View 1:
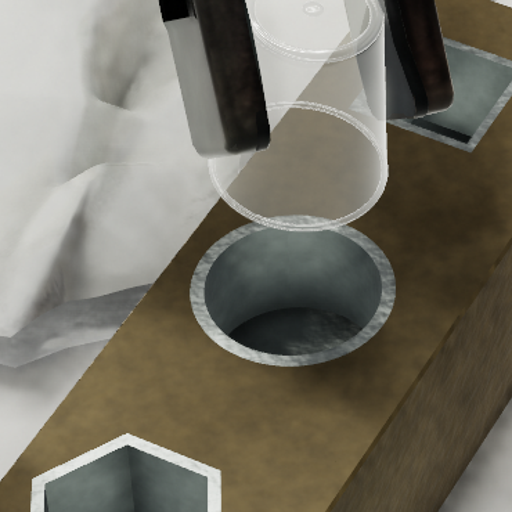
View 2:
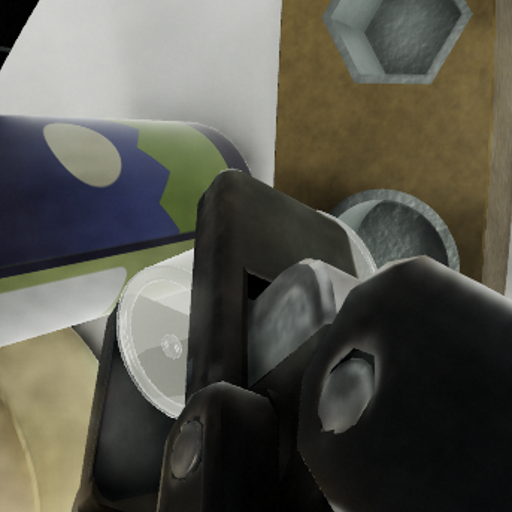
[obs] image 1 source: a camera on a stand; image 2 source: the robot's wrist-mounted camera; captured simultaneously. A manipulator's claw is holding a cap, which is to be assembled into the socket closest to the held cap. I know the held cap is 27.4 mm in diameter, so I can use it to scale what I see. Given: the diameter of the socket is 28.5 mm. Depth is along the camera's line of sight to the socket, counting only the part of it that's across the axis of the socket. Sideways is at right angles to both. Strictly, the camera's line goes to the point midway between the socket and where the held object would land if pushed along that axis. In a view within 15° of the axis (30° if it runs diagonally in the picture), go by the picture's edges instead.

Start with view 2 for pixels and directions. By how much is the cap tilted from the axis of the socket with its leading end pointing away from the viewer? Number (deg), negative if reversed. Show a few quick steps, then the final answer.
Leading end at (307, 289)
30 mm back along its center line: (185, 340)
If it were straight, that would be at (202, 335)
The difference has a component of 17.6 px away from the viewer
At about 5.99 px/mm, that's 17.6 / 5.99 = 2.9 mm
Its rear end leans asin(2.9 / 30) = 6° that way, so its leading end points toward the viewer
=> -6
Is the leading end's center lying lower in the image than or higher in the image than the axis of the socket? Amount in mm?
2.4 mm higher
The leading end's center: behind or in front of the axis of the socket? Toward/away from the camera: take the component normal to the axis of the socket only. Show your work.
View 2: leading end at (307, 289), socket at (382, 268)
View 1: leading end at (298, 167), socket at (293, 289)
Let g be the gap along the axis, d the offset away from view 2's camera, and s the offset downward in view 2
s ≈ -2.4 mm
In view 2 it looks 12.6 mm out along the axis: 0.37 g + 0.93 d + 0.02 s = 12.6
In view 1 it looks 18.5 mm out along the axis: 0.68 g + 0.01 d + 0.73 s = 18.5
Solving: g = 29.8 mm, d = 1.8 mm
=> behind
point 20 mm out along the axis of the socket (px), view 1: (288, 201)
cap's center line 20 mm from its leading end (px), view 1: (307, 72)
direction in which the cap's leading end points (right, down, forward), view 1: [-0.11, 0.67, 0.73]
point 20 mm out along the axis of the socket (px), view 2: (345, 287)
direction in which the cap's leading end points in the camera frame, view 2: [0.53, -0.07, 0.85]
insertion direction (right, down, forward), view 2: [0.45, -0.04, 0.89]
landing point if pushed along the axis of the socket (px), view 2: (370, 261)
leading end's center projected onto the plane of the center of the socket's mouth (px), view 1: (304, 299)
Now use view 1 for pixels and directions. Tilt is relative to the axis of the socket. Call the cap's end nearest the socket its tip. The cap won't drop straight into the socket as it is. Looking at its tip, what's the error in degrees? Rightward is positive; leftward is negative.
-6°
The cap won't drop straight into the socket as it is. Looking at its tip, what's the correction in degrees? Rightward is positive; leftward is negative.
+6°
